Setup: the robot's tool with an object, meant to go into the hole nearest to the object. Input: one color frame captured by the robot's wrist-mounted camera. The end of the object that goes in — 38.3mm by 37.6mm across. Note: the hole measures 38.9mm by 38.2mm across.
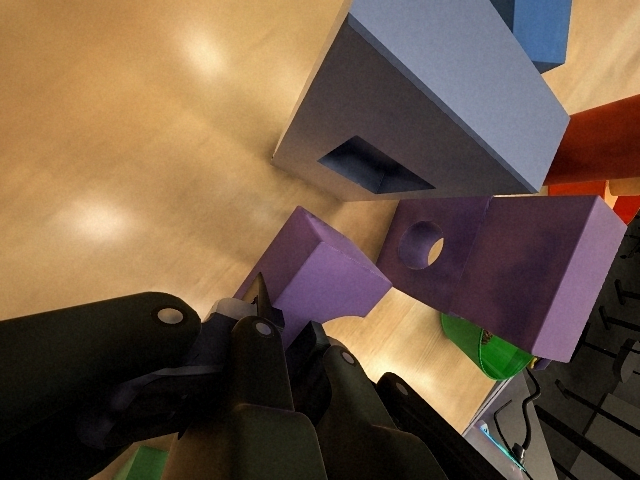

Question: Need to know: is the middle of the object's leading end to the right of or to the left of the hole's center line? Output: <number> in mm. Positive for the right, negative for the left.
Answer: 0
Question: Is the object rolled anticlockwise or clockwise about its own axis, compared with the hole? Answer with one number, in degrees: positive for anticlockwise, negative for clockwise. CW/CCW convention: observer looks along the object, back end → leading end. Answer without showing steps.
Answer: -6
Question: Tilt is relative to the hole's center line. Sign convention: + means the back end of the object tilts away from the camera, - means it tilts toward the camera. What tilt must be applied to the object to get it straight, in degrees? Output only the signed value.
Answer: -9
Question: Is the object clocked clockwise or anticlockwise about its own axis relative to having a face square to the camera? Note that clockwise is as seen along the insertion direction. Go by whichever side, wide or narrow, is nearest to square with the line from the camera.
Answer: Clockwise
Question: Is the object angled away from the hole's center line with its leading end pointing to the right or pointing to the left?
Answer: Right
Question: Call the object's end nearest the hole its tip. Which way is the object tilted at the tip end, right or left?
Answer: Right
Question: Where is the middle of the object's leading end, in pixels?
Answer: [342, 240]
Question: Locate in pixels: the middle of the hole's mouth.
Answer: [368, 173]
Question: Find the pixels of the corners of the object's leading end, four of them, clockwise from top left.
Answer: [298, 203], [352, 241], [395, 284], [323, 239]
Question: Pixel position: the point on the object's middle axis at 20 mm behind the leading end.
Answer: [314, 275]
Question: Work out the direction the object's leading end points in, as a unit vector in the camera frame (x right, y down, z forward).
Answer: [0.60, -0.78, -0.19]
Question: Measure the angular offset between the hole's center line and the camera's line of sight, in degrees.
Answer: 69
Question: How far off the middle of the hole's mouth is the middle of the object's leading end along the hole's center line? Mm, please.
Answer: 31 mm
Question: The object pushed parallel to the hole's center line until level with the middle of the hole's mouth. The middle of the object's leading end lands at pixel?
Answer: [370, 170]
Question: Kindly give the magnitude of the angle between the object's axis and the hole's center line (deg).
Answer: 18
